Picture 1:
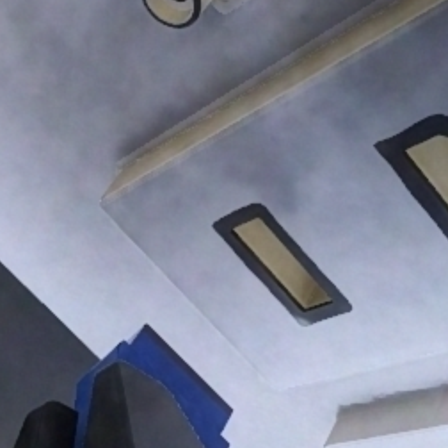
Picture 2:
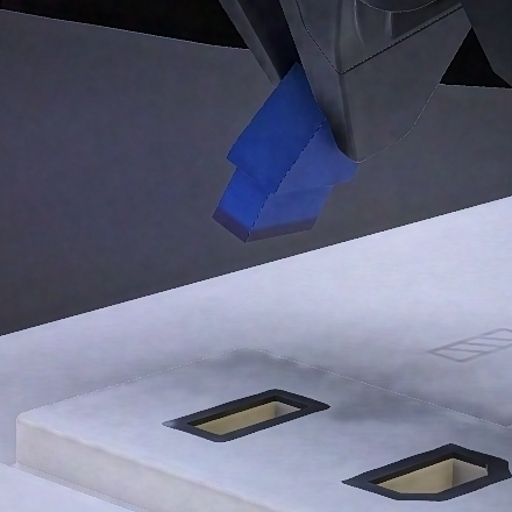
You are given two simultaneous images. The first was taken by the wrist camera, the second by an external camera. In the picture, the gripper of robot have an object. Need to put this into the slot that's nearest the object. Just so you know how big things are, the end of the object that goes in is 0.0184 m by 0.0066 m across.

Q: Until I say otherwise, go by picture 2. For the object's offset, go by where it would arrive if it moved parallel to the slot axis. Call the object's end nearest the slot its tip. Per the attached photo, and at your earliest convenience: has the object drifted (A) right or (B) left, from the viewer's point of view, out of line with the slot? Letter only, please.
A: A
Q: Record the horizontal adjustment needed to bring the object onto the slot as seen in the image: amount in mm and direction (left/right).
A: 1.7 mm left
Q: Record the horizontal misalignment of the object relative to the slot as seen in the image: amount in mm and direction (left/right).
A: 1.7 mm right
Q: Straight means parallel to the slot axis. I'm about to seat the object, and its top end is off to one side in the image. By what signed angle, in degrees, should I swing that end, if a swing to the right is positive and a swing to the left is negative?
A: -24°
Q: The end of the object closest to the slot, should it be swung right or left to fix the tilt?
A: It should be swung right.
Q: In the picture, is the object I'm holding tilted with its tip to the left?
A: Yes
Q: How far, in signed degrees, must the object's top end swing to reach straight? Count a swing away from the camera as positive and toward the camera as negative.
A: +9°
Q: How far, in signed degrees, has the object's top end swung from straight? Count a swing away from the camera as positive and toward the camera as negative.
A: -9°
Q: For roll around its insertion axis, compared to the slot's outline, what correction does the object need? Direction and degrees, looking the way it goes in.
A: Clockwise 10°
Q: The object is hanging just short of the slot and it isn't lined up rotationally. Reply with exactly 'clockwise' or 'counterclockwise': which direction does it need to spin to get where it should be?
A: clockwise
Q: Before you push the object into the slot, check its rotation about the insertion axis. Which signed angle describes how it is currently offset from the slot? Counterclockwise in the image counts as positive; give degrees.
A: +10°
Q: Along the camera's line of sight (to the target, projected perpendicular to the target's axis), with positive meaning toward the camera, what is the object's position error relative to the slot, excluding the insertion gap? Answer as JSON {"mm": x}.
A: {"mm": -4.5}
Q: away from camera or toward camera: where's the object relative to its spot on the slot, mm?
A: away from camera, 4.5 mm
